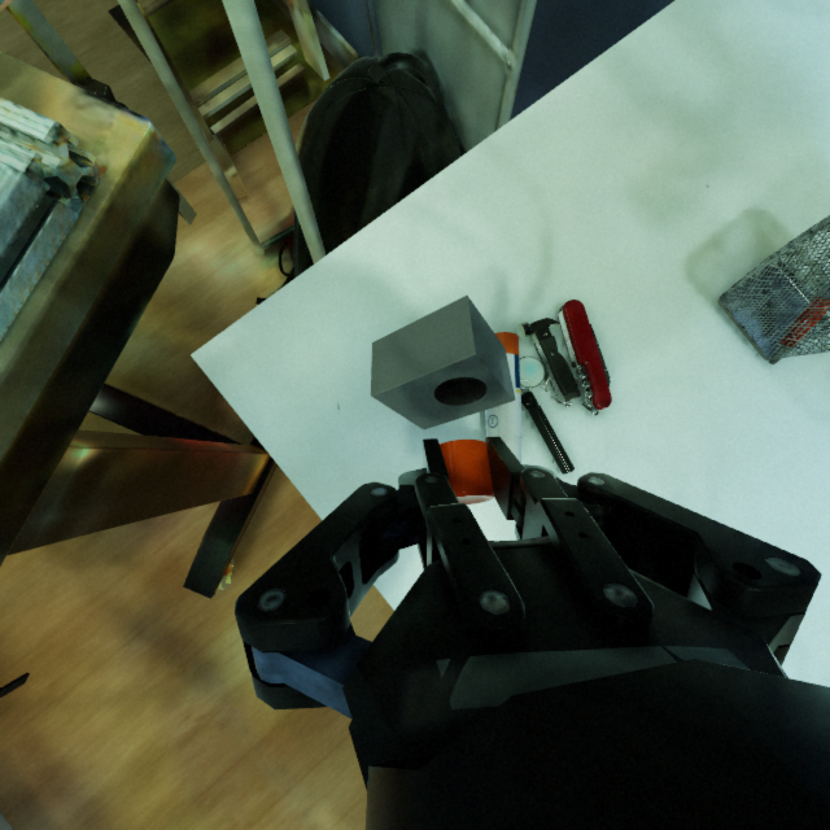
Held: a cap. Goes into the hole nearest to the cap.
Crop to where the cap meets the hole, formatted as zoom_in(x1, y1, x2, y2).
zoom_in(370, 370, 540, 540)
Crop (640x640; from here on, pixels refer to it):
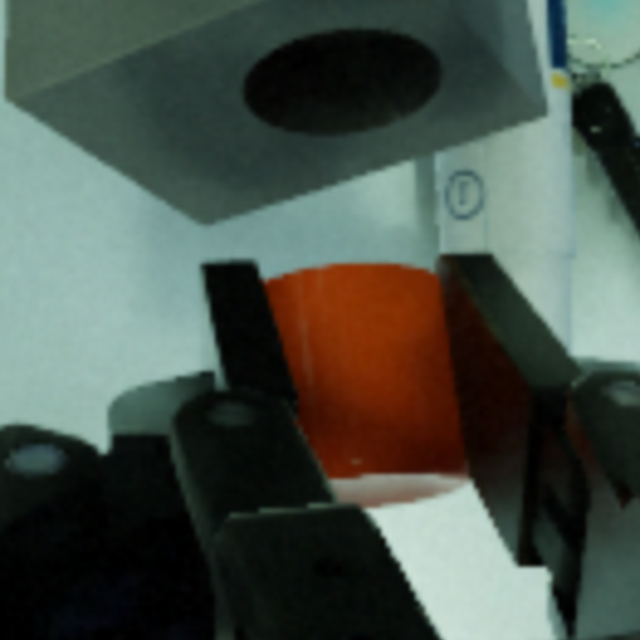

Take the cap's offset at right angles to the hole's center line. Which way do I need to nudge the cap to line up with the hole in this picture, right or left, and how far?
Right, 3.4 mm

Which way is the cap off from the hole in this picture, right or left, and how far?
Left, 3.4 mm

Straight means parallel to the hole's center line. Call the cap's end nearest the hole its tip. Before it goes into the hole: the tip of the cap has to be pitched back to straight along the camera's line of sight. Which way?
Away from the lens

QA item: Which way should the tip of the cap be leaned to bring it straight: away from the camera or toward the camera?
The tip should be leaned 5° away from the camera.
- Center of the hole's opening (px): [341, 85]
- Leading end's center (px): [339, 297]
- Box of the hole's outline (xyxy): [242, 28, 442, 135]
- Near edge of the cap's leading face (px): [334, 263]
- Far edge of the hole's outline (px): [346, 134]
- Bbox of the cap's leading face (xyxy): [234, 261, 444, 328]
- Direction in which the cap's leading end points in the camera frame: [-0.06, -0.92, 0.40]
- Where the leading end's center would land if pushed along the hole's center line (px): [317, 87]
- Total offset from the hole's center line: 3.5 mm
